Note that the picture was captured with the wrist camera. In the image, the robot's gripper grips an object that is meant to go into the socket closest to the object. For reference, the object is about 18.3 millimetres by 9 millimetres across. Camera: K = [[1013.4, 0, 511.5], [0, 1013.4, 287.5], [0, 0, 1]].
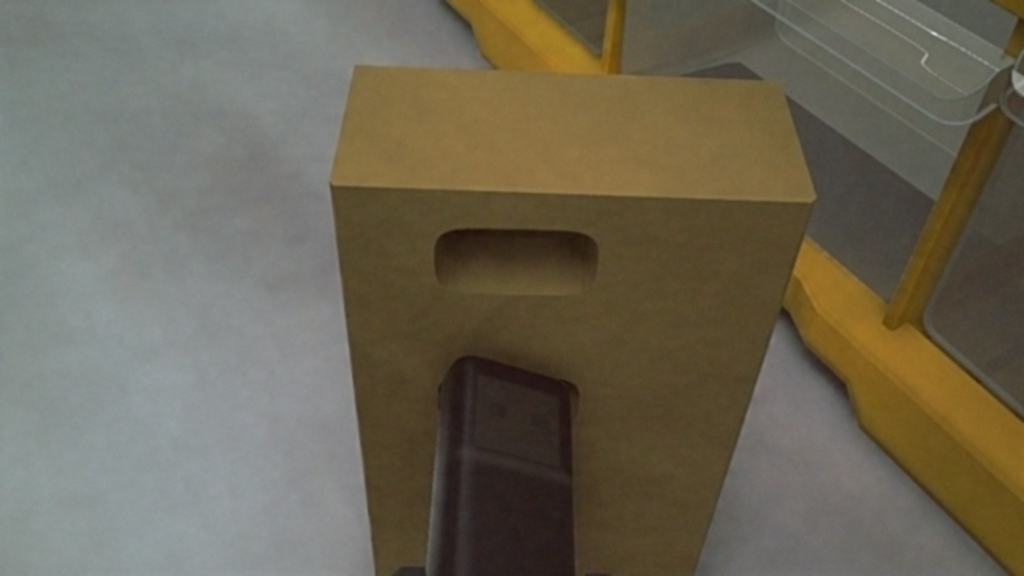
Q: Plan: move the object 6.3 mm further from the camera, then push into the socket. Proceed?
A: Not yet. Turn the object 22° anticlockwise, as seen from its back end. Then make that move, and guide it straight in.

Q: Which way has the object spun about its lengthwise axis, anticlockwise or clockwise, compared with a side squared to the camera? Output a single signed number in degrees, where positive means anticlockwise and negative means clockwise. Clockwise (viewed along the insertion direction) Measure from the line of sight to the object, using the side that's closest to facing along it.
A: -23
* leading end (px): (506, 381)
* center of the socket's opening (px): (508, 402)
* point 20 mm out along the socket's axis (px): (506, 519)
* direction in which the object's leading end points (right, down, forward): [0.02, -0.72, 0.70]
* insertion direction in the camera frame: [0.01, -0.71, 0.71]
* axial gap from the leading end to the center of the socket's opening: 1.3 mm
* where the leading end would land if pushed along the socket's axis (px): (507, 374)
